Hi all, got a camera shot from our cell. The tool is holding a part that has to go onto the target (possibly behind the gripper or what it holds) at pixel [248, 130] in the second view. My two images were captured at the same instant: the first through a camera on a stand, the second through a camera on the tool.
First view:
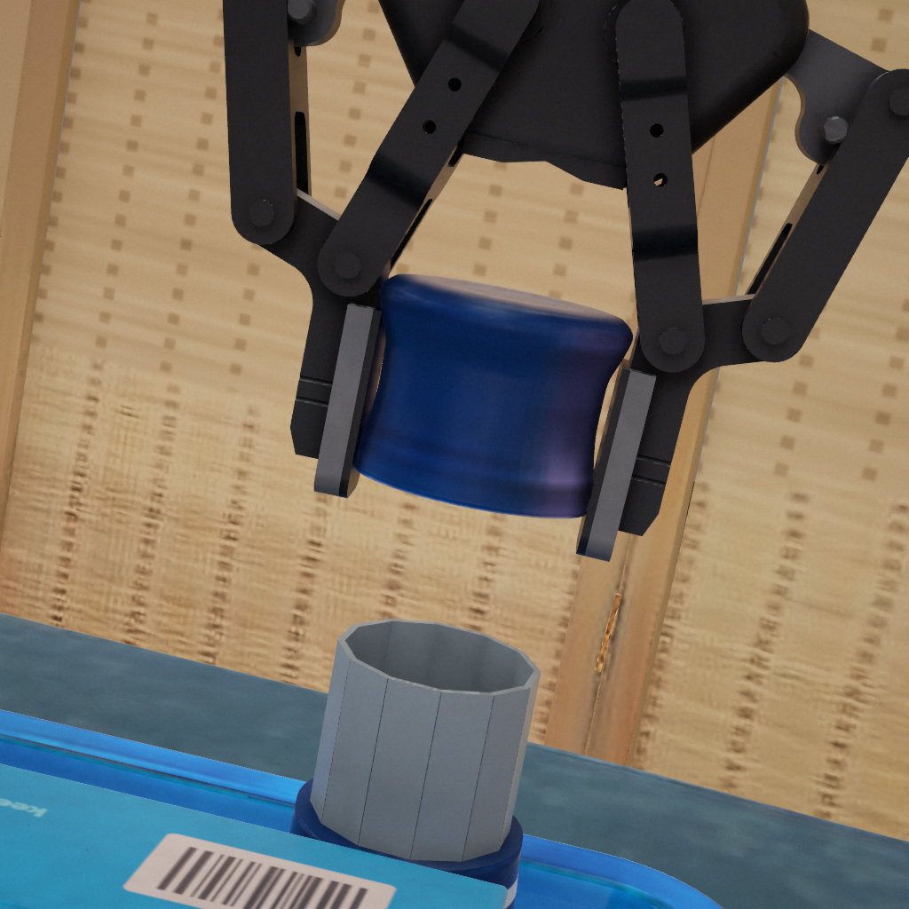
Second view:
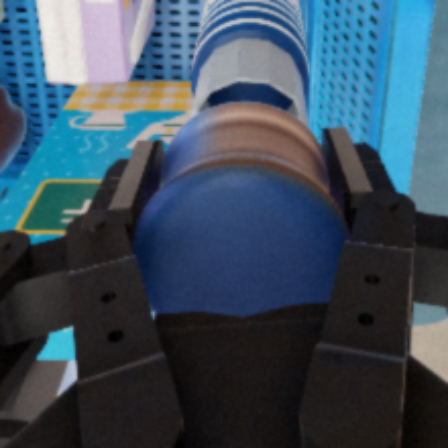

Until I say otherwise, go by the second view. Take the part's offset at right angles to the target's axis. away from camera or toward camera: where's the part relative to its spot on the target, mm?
toward camera, 4.7 mm
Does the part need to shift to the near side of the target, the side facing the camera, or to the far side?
far
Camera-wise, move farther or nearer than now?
Farther
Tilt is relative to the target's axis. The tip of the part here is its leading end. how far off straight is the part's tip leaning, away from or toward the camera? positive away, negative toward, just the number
+5°
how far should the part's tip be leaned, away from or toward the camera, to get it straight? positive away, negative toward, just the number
-5°
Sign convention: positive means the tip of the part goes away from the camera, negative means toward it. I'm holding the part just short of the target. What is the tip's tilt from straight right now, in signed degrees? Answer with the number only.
5
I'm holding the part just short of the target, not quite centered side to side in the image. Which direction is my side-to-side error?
Leftward.
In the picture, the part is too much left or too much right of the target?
Too much left
